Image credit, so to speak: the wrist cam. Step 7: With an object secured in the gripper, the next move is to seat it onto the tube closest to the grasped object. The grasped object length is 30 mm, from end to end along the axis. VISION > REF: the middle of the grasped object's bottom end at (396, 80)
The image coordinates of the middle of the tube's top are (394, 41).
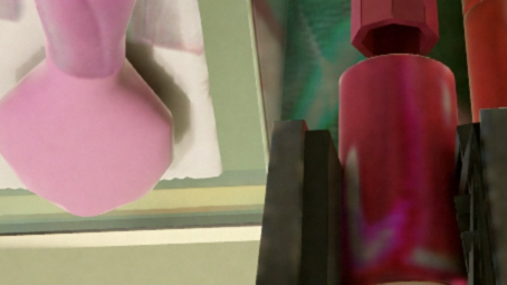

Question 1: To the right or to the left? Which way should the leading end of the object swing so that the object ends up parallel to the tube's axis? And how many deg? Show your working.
Leading end at (396, 80)
20 mm back along its center line: (402, 215)
If it were straight, that would be at (401, 215)
The difference has a component of 1.1 px to the right
At about 7.52 px/mm, that's 1.1 / 7.52 = 0.1 mm
Its tail end leans asin(0.1 / 20) = 0° that way
Answer: 0°
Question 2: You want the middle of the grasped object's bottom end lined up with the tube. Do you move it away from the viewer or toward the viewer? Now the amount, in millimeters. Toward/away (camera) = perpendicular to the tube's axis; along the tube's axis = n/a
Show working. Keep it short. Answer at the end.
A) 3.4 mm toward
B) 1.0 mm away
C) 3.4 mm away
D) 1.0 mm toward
Leading end at (396, 80), tube at (394, 41)
Gap along the axis ≈ 4.6 mm
Pushed straight on, it lands at (395, 52)
Its miss has a component of 11.6 px away from the viewer
Scale that way ≈ 3.37 px/mm
Offset = 11.6 / 3.37 = 3.4 mm
Answer: A
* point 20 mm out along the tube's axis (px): (399, 171)
